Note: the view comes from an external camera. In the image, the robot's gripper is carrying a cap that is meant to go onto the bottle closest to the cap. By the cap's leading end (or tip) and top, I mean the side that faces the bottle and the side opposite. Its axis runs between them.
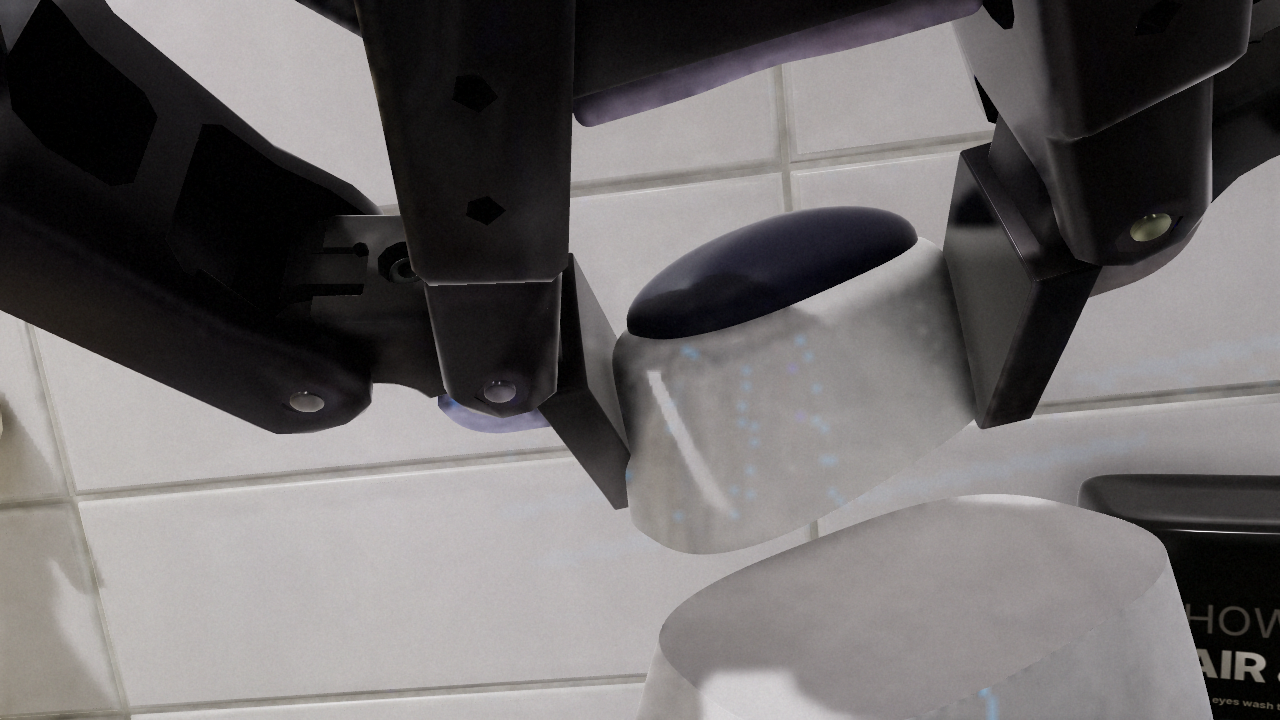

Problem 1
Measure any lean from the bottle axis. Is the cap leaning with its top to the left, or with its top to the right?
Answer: Top to the left
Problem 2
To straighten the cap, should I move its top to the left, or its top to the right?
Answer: Top to the right
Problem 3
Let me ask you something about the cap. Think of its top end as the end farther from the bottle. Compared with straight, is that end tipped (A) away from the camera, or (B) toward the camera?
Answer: B
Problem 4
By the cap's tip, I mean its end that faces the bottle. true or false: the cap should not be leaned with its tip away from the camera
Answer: true
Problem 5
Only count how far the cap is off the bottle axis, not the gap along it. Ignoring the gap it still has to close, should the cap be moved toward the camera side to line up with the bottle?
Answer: Yes
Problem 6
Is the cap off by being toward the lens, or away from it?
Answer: Away from the lens, 29 mm.
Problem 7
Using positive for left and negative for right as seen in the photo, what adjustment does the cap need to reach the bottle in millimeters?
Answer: -12 mm
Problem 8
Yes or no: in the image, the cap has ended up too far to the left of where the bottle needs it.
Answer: Yes
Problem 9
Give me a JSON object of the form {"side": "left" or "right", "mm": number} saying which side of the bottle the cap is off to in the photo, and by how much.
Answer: {"side": "left", "mm": 12}
